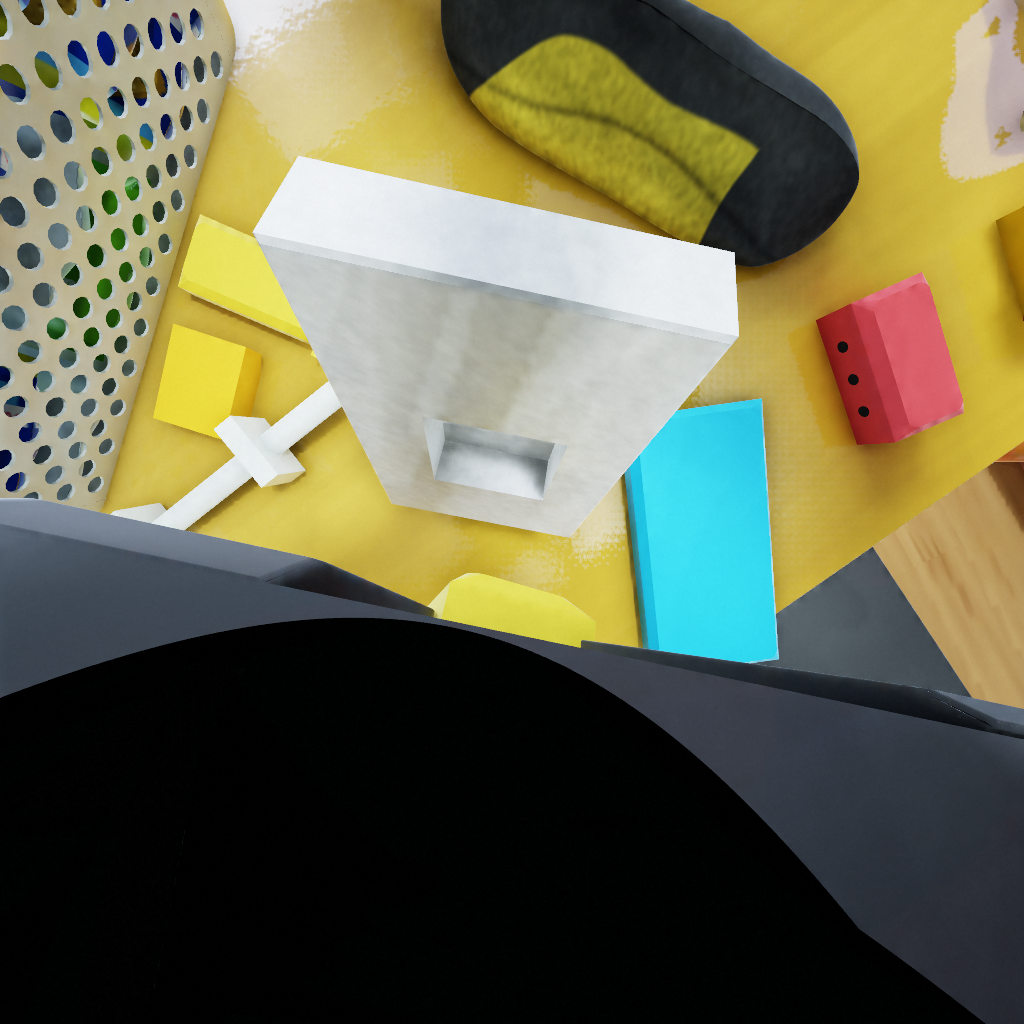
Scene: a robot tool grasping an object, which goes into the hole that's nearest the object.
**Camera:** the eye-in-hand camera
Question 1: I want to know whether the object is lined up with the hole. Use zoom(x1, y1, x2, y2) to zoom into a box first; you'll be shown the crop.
zoom(300, 330, 700, 730)
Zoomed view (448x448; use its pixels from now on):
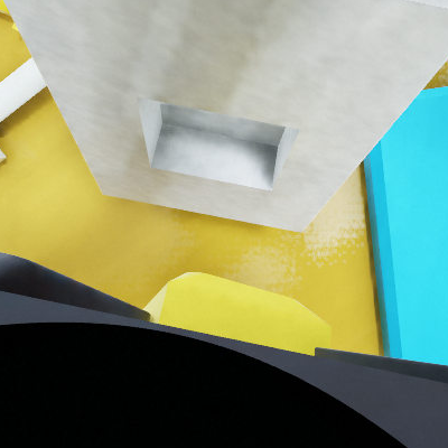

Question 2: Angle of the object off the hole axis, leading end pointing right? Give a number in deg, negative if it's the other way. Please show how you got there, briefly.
Leading end at (228, 299)
10 mm back along its center line: (219, 346)
If it were straight, that would be at (219, 347)
The difference has a component of 0.6 px left
At about 4.79 px/mm, that's 0.6 / 4.79 = 0.1 mm
Its back end leans asin(0.1 / 10) = 1° that way, so its leading end points right
Answer: 1

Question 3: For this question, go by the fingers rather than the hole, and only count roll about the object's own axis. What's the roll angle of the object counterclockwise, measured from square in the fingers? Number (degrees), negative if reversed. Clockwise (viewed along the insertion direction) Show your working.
Across its leading end, its midline runs from (167, 282) to (284, 315)
Square in the fingers, that would run from (166, 286) to (288, 312)
So it's rolled about 11° clockwise
Answer: -11

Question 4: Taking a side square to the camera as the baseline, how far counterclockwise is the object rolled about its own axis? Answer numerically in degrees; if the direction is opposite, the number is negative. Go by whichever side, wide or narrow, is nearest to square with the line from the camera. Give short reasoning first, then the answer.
Across its leading end, its midline runs from (167, 282) to (284, 315)
Square to the camera, that would run from (166, 288) to (290, 310)
So it's rolled about 17° clockwise
Answer: -17

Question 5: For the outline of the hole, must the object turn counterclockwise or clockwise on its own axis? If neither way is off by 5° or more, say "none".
counterclockwise

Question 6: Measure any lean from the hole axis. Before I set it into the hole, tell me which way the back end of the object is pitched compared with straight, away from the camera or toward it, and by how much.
Toward the camera by 7°

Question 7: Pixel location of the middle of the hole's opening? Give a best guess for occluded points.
(214, 151)

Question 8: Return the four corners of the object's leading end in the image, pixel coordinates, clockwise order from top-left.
(184, 264), (315, 302), (259, 324), (154, 296)

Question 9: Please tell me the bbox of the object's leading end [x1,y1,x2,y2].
[154, 264, 315, 324]

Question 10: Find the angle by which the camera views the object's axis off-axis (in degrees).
74°

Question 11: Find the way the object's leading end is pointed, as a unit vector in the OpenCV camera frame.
[0.16, -0.87, 0.47]

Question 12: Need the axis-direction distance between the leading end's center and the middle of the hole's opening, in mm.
34.9 mm

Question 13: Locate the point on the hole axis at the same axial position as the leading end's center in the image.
(185, 291)

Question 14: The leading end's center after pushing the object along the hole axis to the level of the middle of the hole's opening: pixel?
(252, 158)
